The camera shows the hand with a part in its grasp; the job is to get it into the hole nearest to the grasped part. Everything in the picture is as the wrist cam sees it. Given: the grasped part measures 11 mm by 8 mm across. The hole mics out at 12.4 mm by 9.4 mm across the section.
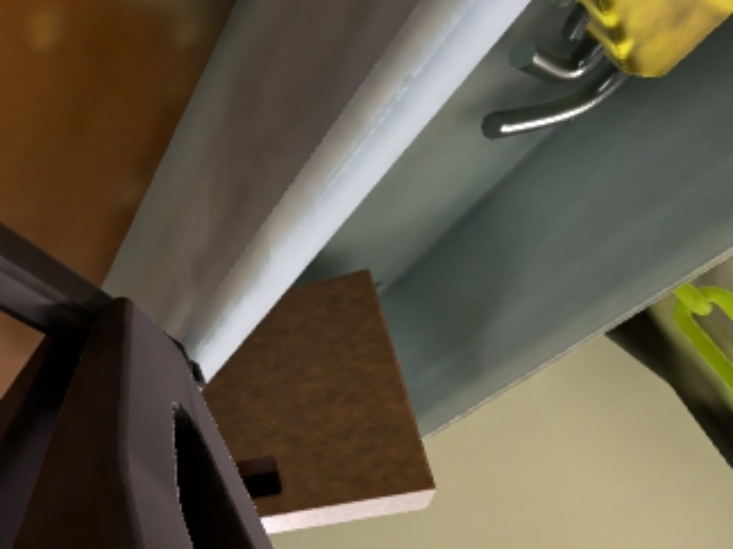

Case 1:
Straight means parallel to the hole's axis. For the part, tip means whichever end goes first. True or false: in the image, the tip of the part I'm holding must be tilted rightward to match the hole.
False
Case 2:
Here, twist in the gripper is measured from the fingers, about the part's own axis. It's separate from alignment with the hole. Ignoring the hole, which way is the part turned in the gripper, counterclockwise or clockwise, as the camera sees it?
It's turned counterclockwise in the gripper.
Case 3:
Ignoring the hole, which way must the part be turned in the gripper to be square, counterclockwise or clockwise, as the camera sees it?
It must be turned clockwise in the gripper.
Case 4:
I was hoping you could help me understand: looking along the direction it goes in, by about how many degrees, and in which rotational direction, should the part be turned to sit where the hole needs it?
12° clockwise
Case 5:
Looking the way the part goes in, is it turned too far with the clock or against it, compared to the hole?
Against it
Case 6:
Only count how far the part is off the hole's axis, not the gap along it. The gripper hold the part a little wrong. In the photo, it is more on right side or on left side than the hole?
Left side
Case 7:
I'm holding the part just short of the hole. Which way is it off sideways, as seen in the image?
Left.
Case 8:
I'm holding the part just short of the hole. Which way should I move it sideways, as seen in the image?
Right.
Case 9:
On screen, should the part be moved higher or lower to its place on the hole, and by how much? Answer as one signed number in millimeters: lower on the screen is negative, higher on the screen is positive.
-4 mm
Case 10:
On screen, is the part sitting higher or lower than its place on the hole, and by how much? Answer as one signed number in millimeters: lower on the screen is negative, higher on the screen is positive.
+4 mm
